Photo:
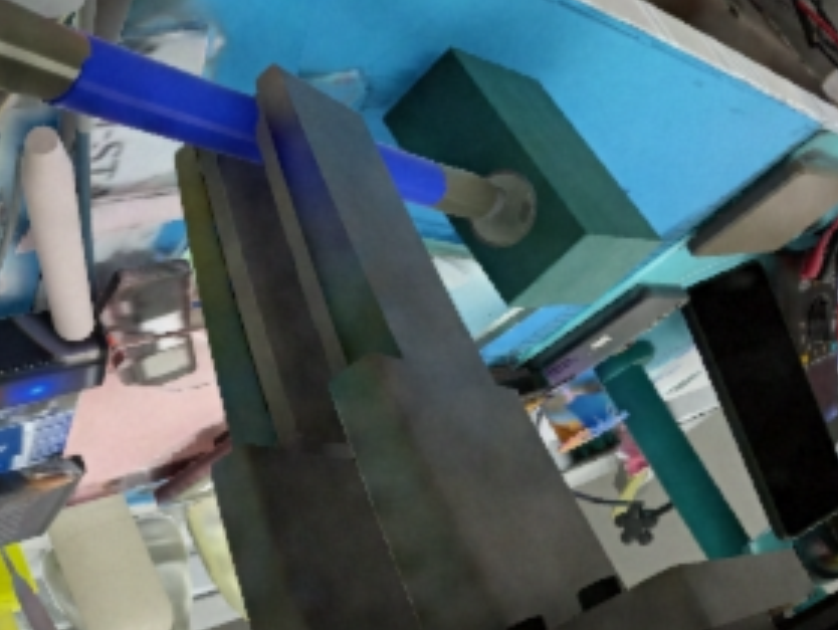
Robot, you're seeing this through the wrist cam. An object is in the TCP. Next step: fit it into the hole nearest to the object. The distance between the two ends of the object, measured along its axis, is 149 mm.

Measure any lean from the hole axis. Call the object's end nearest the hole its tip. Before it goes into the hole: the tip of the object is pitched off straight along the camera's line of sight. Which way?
Away from the lens
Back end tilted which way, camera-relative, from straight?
Toward the camera.
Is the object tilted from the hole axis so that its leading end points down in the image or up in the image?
Down
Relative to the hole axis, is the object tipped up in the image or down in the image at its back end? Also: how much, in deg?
4 deg up
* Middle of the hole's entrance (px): [501, 208]
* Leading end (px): [489, 202]
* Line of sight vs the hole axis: 31 deg
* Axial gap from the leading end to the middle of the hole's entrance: 2 mm
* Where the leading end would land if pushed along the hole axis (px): [493, 202]
